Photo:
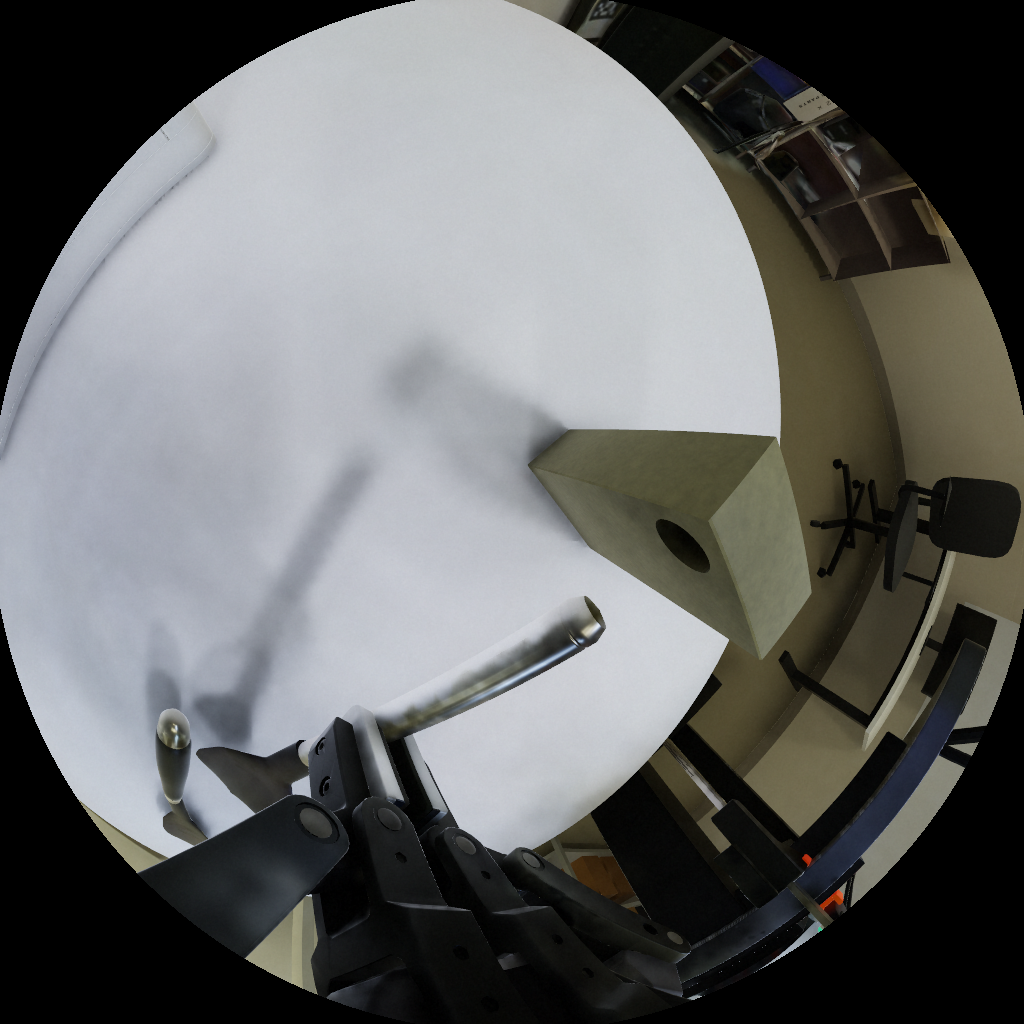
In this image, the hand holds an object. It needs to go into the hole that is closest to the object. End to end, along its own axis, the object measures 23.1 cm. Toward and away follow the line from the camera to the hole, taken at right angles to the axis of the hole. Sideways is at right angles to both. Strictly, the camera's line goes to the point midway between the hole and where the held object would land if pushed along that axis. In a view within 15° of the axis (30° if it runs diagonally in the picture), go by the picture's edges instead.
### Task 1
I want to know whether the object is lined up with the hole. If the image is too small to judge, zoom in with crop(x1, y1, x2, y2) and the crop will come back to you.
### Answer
crop(400, 430, 740, 770)
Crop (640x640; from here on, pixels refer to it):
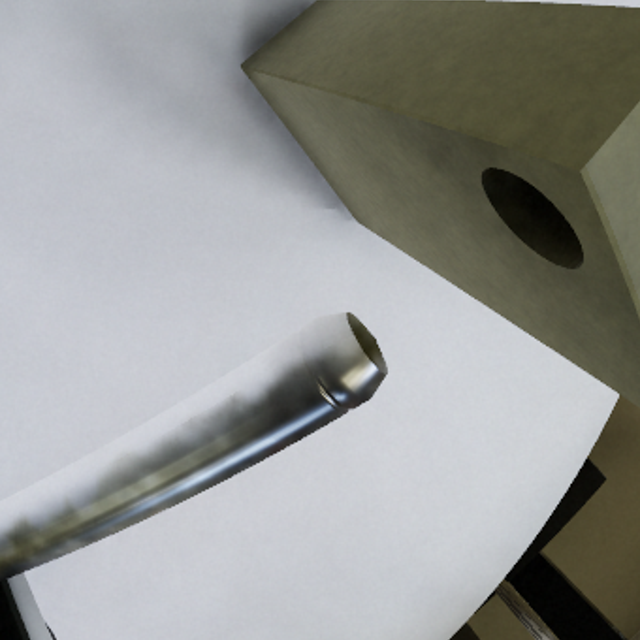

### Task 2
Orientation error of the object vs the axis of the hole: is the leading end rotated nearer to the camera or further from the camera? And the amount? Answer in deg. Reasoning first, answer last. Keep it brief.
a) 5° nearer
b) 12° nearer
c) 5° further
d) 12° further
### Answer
If it were straight, the object would be seen about 86° from end-on
It's seen about 98° from end-on
Its back end leans 98 - 86 = 12° further from the camera, so its leading end points nearer to the camera
Answer: b

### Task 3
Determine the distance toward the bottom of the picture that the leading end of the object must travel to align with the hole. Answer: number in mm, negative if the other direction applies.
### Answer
2.9

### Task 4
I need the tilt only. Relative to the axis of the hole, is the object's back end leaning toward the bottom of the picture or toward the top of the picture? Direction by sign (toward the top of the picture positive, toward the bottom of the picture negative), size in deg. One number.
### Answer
8

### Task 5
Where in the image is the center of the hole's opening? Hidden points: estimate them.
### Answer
[531, 219]

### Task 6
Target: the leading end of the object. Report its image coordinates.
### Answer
[375, 336]

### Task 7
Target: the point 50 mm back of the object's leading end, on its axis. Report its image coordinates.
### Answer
[49, 532]

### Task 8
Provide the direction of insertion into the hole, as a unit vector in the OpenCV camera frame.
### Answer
[0.75, -0.65, 0.07]

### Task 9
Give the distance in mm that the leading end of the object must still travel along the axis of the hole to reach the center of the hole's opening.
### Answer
21.7 mm

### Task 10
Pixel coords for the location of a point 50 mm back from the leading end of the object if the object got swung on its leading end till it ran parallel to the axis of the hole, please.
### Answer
[37, 601]

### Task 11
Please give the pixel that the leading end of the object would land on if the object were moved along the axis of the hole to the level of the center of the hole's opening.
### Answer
[514, 200]
